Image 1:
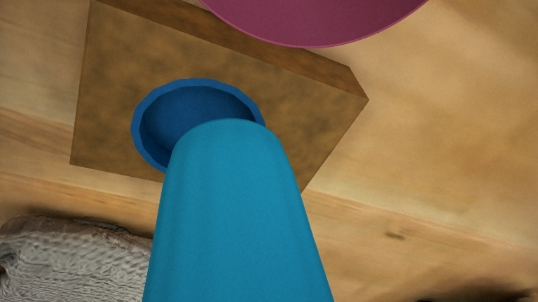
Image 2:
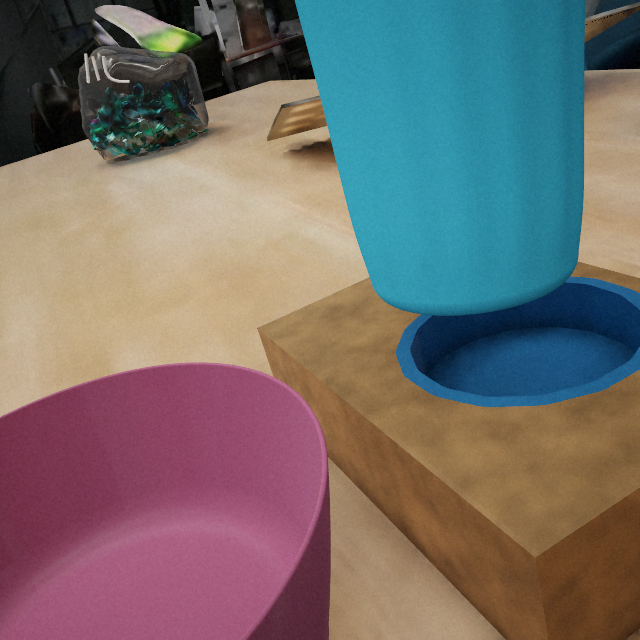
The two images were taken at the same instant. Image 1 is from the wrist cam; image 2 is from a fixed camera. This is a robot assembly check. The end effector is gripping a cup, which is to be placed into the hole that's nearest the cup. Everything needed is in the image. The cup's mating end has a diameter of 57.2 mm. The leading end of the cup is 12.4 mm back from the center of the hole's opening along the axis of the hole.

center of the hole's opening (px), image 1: (200, 136)
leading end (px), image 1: (228, 154)
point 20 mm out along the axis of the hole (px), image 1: (199, 162)
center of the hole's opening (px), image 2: (521, 331)
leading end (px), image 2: (473, 282)
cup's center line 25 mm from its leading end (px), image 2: (461, 191)
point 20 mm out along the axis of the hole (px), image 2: (511, 263)
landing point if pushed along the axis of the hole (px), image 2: (479, 321)
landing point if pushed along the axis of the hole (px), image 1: (227, 138)

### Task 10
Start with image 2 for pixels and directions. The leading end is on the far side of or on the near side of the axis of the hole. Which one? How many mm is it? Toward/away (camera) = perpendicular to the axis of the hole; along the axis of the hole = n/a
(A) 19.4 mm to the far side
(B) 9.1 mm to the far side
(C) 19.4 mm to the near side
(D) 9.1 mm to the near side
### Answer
B

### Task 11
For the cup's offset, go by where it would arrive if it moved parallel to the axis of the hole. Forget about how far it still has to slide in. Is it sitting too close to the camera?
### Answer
No

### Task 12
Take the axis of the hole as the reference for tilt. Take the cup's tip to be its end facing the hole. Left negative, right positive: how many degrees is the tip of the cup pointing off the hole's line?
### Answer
-2°

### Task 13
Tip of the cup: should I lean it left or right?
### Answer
Right.

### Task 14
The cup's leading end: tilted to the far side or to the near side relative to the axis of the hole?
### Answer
near side

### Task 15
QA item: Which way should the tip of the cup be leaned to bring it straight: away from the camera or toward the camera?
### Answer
The tip should be leaned 5° away from the camera.

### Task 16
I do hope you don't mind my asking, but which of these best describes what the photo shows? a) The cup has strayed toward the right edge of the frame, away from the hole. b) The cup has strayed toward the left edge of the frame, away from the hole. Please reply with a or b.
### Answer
b

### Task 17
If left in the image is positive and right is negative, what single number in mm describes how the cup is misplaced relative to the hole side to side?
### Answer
+10.4 mm

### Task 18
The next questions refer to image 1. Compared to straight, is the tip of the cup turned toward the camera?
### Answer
Yes

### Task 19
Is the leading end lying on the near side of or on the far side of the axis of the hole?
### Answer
far side

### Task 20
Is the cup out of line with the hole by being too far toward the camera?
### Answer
No
